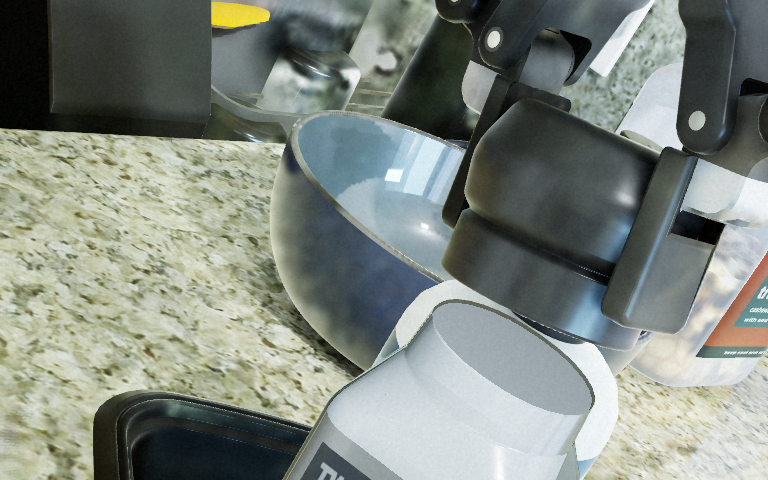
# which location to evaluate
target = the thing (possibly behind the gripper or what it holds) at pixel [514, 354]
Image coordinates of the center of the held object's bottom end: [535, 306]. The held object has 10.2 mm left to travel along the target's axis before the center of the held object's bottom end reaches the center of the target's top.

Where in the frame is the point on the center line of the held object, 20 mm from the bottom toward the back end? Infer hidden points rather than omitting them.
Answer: [571, 225]

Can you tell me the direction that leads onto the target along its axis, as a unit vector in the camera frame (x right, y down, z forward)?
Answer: [-0.47, 0.81, 0.35]

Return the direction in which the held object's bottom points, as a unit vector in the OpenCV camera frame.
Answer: [-0.39, 0.91, 0.14]

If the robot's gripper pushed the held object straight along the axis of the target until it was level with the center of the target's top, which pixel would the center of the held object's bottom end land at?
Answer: [512, 342]

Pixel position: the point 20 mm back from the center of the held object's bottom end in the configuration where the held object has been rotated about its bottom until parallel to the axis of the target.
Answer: [580, 233]

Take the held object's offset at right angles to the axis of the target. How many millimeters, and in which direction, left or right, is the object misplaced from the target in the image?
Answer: 1.9 mm, left

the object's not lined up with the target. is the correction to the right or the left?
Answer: to the right

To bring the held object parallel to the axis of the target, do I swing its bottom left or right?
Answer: left

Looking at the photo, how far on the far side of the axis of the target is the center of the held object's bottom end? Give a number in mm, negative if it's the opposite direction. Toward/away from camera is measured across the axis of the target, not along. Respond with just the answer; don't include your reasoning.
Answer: 5.7

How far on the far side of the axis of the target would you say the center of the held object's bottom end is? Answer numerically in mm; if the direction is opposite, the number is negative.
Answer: 5.7

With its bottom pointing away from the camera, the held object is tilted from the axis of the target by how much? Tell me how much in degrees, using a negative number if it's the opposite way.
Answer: -12

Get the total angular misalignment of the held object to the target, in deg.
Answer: 14
